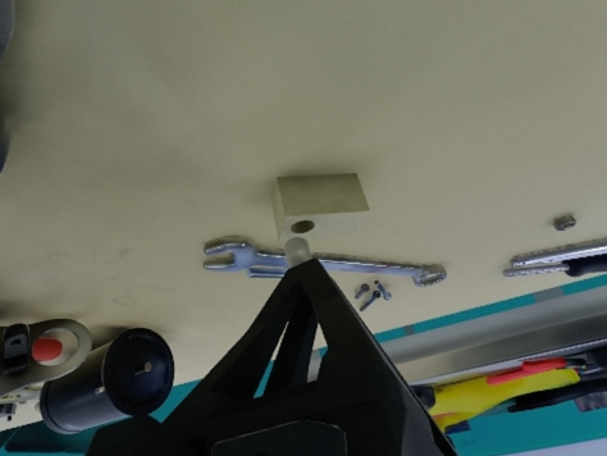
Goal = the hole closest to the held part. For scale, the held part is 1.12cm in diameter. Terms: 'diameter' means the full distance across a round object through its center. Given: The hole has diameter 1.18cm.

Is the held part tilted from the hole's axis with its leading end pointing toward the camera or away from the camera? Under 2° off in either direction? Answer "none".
Away

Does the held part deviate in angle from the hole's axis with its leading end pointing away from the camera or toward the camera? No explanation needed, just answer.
Away

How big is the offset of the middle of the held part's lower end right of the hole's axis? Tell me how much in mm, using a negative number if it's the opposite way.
-5

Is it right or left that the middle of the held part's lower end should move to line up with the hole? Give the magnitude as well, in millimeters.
5 mm right
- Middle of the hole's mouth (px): [302, 227]
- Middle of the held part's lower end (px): [296, 246]
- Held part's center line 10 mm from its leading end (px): [299, 261]
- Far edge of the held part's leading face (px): [298, 254]
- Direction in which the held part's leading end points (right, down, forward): [-0.10, -0.56, 0.82]
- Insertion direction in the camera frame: [-0.16, -0.81, 0.57]
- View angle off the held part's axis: 43°
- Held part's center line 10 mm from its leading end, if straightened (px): [300, 266]
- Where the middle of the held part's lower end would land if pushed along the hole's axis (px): [292, 229]
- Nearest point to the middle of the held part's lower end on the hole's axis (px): [306, 244]
